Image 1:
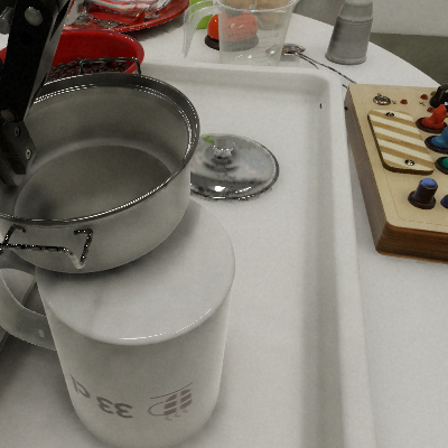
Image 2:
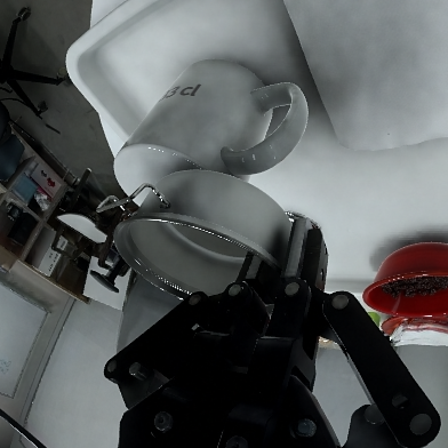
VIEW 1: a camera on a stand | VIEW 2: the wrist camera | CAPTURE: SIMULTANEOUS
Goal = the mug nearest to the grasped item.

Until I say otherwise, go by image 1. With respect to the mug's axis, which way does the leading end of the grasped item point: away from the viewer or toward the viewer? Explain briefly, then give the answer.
If it were straight, the grasped item would be seen about 48° from end-on
It's seen about 47° from end-on
Its tail end leans 48 - 47 = 1° toward the viewer, so its leading end points away from the viewer
=> away

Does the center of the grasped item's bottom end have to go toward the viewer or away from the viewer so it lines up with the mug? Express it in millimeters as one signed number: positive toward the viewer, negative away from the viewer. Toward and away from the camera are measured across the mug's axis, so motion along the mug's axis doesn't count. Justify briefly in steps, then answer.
Image 1: leading end at (94, 197), mug at (133, 249)
Image 2: leading end at (221, 221), mug at (170, 196)
Let g be the gap along the axis, d the offset away from image 1's camera, and s the offset to the right in image 1
s ≈ -14.2 mm
In image 1 it looks 24.8 mm out along the axis: 0.66 g + 0.75 d + 0.04 s = 24.8
In image 2 it looks 33.0 mm across the axis (right is positive): 0.98 d - 0.2 s = 33.0
Solving: g = 3.5 mm, d = 30.8 mm
=> +30.8
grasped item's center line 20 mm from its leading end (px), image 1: (86, 165)
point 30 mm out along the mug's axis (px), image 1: (128, 195)
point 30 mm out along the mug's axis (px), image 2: (149, 238)
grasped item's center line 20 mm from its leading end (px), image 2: (210, 249)
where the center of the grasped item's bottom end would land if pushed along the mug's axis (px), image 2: (223, 216)
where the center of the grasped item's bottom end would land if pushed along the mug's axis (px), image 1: (95, 203)

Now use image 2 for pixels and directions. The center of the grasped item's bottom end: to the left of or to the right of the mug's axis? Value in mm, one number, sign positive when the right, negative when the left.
+33.7

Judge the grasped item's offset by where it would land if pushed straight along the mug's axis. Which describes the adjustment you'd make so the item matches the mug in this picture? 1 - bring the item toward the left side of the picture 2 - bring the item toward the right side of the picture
1

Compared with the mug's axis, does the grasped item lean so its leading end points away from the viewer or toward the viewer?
away
